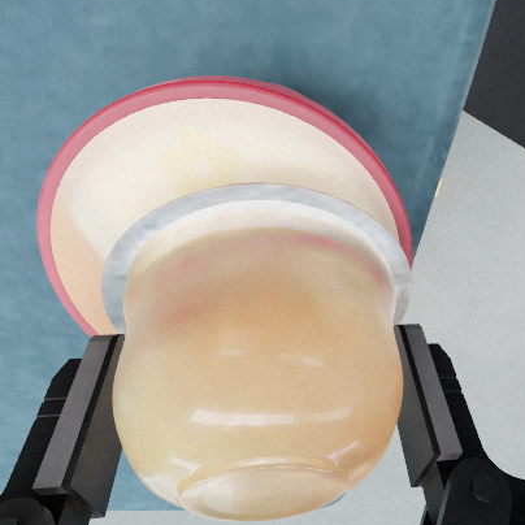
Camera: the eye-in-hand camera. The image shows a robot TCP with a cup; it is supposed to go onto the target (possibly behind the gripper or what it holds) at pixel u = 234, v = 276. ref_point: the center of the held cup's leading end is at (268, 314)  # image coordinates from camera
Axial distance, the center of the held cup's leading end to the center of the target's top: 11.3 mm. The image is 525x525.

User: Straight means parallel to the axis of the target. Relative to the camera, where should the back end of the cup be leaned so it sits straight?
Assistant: Toward the camera
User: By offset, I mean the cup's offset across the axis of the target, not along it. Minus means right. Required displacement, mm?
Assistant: 13 mm
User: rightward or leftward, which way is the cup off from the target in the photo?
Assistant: rightward
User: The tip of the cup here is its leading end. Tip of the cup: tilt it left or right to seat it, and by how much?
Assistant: Right by 6°
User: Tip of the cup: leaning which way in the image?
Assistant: Left
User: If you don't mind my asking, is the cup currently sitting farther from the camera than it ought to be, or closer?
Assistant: farther
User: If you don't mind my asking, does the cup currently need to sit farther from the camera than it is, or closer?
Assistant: closer
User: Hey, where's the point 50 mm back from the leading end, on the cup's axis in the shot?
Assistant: (267, 485)
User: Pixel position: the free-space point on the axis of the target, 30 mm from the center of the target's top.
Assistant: (216, 339)
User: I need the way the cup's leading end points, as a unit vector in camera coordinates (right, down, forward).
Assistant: [-0.11, -0.68, 0.73]
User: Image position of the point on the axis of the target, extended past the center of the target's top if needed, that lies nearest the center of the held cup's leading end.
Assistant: (228, 297)
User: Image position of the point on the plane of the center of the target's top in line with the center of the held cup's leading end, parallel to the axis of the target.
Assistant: (271, 293)
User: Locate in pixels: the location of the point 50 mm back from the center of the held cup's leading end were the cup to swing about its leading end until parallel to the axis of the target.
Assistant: (248, 466)
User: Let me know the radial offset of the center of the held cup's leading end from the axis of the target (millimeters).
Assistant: 14 mm
